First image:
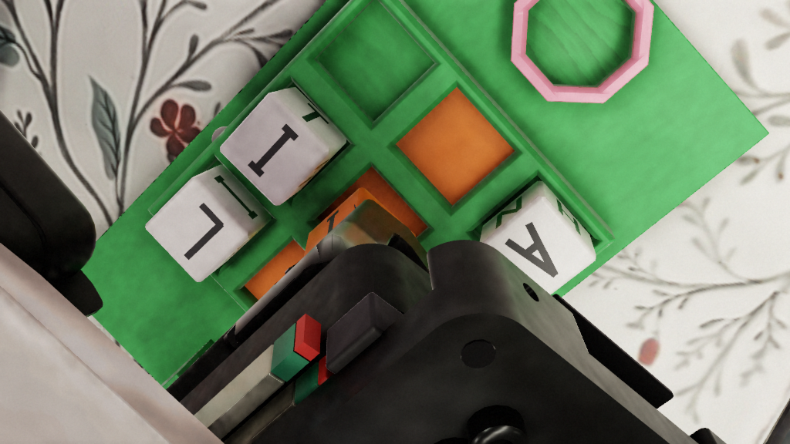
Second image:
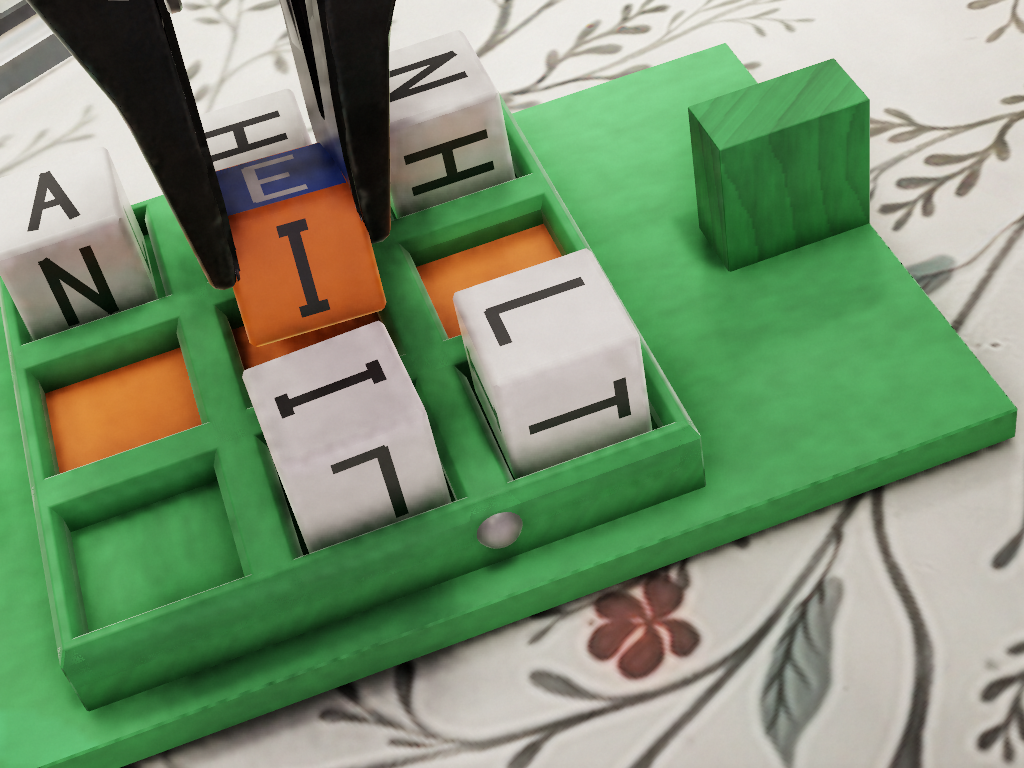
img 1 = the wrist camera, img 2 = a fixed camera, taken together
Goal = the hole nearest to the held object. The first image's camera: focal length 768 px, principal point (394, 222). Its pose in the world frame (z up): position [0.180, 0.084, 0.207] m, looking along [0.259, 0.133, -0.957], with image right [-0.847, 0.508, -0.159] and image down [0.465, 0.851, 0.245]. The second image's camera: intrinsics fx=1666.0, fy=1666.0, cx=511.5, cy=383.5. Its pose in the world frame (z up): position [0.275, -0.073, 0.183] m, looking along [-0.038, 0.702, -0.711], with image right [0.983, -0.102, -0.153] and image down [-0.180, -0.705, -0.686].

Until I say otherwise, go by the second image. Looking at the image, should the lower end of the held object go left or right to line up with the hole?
Left
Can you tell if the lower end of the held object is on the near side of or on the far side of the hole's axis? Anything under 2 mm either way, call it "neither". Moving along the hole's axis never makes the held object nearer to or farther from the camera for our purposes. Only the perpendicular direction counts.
neither
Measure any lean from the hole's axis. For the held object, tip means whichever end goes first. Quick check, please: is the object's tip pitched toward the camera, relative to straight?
Yes
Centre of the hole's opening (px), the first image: (369, 225)
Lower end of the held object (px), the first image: (362, 234)
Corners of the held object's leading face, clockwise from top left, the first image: (306, 233), (362, 183), (418, 235), (362, 282)
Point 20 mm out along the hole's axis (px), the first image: (353, 247)
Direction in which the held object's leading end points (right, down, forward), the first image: [0.01, -0.46, 0.89]
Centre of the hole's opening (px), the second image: (307, 328)
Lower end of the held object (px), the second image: (309, 302)
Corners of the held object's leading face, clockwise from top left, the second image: (235, 294), (363, 257), (389, 311), (252, 351)
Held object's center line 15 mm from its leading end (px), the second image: (283, 210)
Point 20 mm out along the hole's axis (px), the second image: (272, 225)
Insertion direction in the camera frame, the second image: [0.15, 0.69, 0.71]
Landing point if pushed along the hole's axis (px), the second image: (316, 323)
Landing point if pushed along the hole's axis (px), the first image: (365, 230)
